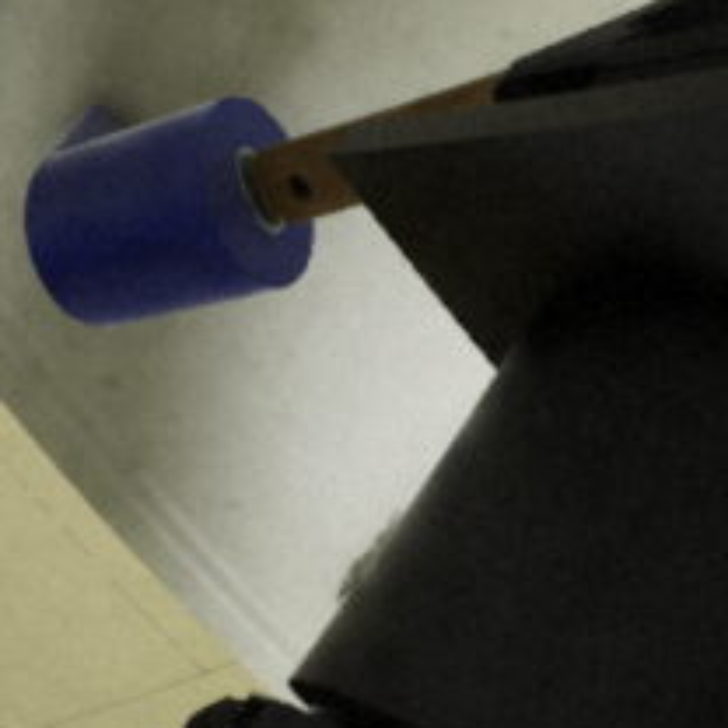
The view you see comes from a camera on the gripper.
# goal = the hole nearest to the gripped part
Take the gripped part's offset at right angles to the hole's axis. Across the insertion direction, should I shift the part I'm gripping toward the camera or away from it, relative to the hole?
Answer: I should shift it away from the camera.
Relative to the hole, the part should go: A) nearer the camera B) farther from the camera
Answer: B
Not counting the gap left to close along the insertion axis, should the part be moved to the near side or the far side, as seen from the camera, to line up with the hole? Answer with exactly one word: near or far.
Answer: far
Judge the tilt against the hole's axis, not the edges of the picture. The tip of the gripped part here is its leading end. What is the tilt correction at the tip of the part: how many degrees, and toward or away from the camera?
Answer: 13° toward the camera
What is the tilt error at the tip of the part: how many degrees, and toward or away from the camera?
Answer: 13° away from the camera
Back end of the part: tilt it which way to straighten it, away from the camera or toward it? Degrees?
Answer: Away from the camera, 13°
